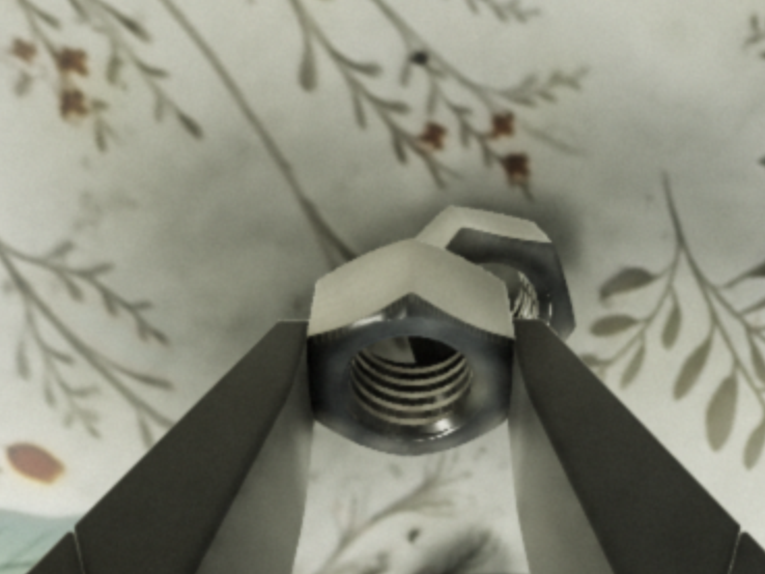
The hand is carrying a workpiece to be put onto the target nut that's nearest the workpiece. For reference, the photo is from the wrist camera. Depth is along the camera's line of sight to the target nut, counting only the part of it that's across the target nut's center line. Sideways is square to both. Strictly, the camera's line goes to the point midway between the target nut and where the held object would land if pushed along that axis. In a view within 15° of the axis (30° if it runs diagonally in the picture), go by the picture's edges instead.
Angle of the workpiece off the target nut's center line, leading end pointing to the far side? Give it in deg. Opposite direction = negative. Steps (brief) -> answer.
Leading end at (410, 315)
10 mm back along its center line: (410, 376)
If it were straight, that would be at (422, 354)
The difference has a component of 17.0 px to the far side
At about 7.85 px/mm, that's 17.0 / 7.85 = 2.2 mm
Its back end leans asin(2.2 / 10) = 13° that way, so its leading end points to the near side
Final answer: -13
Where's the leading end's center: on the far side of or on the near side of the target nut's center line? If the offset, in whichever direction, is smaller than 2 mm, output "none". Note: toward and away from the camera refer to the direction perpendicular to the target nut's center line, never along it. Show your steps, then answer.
Leading end at (410, 315), target nut at (489, 317)
Gap along the axis ≈ 4.2 mm
Pushed straight on, it lands at (406, 301)
Its miss has a component of 47.6 px to the near side
Scale that way ≈ 6.77 px/mm
Offset = 47.6 / 6.77 = 7.0 mm
Final answer: Near side
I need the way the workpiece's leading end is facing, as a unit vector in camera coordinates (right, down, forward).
[0.01, -0.49, 0.87]
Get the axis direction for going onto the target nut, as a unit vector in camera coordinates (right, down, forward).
[-0.13, -0.22, 0.97]
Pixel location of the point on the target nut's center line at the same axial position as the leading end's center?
(497, 331)
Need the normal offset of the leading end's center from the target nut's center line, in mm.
11.8
